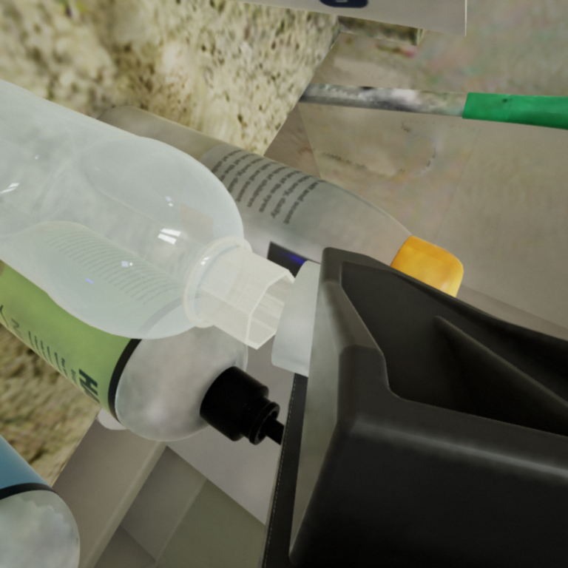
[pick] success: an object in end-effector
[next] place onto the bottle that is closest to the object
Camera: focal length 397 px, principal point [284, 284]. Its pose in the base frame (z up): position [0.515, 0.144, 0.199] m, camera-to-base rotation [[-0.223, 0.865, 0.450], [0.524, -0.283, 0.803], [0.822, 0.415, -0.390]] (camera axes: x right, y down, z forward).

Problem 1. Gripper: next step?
Tilt the object's tail end 9.4 degrees down in the image and 11.5 degrees closer to the camera, pivoting on its leading end. Move the object 0.0019 m down in the image and 0.0019 m closer to the camera. Then guide it straight on.
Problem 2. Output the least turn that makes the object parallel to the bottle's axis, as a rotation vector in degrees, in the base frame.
[15, 2, 0]
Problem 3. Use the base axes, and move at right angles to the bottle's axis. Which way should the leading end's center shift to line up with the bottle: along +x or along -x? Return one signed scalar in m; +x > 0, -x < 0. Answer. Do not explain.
0.0006
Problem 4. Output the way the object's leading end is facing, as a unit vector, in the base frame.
[0.03, -0.26, -0.97]
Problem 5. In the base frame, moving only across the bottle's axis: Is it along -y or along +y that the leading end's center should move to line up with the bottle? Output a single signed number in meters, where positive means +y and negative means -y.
-0.0026
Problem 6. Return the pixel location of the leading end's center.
[291, 312]
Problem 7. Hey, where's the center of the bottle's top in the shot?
[272, 310]
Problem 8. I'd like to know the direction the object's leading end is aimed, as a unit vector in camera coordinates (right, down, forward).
[-0.93, -0.30, 0.19]
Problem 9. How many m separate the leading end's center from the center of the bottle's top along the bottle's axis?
0.0043 m
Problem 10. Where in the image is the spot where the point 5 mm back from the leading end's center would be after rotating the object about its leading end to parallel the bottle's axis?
[307, 320]
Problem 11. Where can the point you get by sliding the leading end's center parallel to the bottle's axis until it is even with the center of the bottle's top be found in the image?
[278, 305]
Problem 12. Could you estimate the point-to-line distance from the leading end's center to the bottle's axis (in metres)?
0.0027
